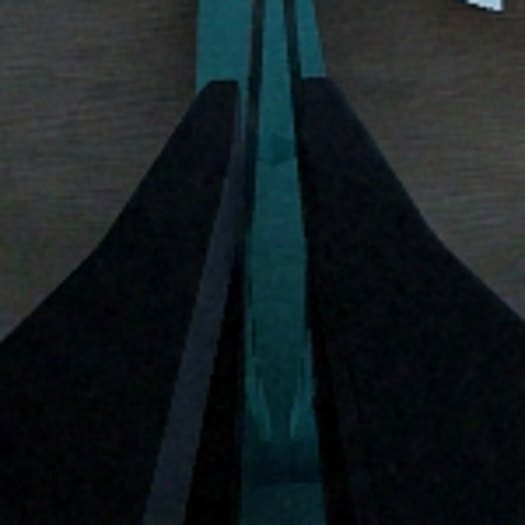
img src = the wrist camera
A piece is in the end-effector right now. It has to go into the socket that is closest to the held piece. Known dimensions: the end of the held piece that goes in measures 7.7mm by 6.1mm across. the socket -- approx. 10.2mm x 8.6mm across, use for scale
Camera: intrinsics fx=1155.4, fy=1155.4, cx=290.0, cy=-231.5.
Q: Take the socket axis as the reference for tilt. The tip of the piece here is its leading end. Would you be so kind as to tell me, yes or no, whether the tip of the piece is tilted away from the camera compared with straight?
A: Yes
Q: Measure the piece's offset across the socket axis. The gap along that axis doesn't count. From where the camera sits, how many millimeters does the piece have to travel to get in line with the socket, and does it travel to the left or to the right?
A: 1.7 mm, to the right
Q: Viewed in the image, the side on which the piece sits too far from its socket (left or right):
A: Left
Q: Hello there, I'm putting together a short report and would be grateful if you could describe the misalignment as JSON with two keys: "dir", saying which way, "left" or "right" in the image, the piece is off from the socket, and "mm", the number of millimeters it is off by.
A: {"dir": "left", "mm": 1.7}
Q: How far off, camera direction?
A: 4.1 mm too close to the camera.
